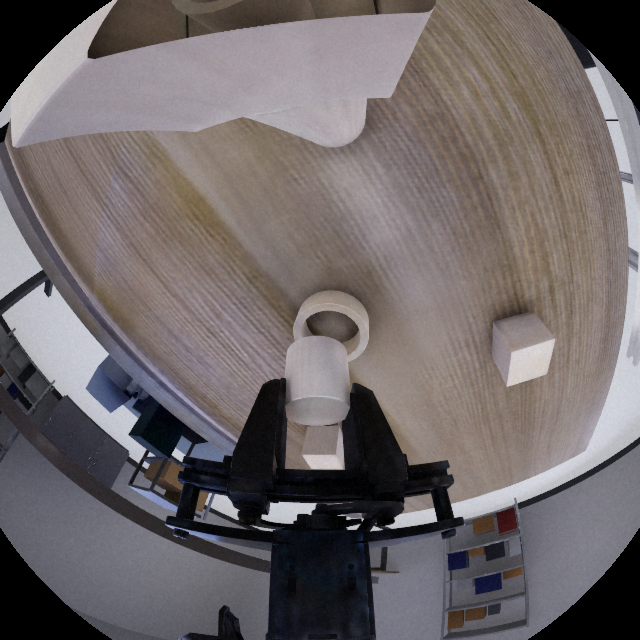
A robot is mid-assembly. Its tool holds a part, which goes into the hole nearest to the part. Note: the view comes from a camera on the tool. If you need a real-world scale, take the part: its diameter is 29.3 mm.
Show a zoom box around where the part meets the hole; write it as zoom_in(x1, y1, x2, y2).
zoom_in(240, 250, 450, 460)
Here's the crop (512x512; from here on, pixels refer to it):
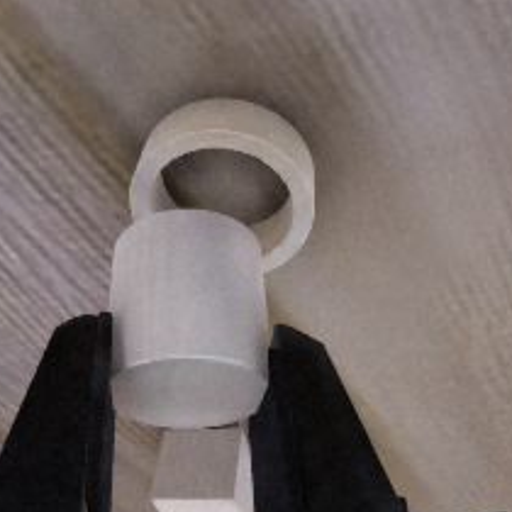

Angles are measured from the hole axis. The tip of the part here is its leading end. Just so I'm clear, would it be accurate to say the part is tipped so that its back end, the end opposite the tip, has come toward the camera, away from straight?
No

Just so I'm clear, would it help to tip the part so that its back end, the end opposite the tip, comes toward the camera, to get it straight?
Yes

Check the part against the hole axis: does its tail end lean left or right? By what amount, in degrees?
Right, 10°

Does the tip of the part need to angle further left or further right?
Further right

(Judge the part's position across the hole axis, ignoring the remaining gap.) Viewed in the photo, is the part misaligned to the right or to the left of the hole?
Left

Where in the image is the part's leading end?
x=187, y=257

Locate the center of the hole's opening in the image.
x=220, y=211

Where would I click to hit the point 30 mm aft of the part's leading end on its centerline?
x=187, y=393

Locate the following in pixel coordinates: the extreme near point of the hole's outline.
x=233, y=150

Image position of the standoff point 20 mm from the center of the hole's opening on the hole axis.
x=208, y=272

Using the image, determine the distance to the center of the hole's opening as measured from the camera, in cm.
14.3 cm

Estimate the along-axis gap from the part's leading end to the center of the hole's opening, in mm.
18.6 mm

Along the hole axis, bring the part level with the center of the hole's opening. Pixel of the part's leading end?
x=200, y=201

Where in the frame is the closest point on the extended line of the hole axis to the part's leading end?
x=209, y=267

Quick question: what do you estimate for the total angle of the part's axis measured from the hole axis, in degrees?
14°
